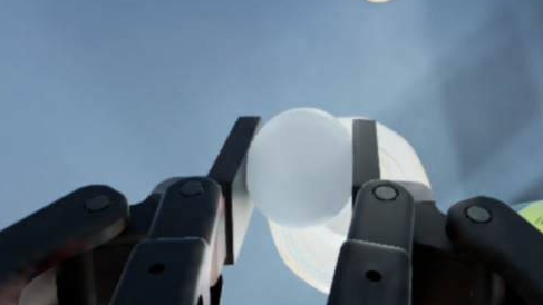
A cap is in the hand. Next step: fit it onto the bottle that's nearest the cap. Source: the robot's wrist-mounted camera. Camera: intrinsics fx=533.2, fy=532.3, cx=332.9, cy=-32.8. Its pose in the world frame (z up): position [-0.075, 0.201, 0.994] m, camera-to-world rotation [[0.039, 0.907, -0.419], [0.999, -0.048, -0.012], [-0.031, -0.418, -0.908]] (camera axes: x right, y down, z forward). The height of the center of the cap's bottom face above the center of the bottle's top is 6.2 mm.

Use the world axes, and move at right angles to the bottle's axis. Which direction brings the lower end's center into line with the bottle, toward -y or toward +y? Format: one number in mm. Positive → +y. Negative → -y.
12

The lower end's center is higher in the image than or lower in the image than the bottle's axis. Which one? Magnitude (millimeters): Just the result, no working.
higher, 8 mm

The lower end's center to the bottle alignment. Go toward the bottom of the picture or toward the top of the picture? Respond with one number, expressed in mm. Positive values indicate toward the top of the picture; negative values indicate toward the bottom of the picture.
-8

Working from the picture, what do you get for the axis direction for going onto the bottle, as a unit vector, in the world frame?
[0.00, 0.00, -1.00]

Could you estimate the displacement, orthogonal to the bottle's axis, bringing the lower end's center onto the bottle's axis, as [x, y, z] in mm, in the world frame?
[8.2, 12.4, 0.0]

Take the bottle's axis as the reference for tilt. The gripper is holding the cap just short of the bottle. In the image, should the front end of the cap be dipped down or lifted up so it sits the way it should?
down

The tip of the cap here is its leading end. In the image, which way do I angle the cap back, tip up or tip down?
Tip down
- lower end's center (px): [304, 161]
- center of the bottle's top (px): [349, 191]
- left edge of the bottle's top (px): [306, 191]
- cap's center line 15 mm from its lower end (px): [300, 170]
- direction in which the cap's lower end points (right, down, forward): [0.02, 0.21, 0.98]
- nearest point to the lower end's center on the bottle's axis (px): [349, 191]
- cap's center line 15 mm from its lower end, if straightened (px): [300, 156]
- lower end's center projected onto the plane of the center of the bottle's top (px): [306, 163]
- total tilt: 13°
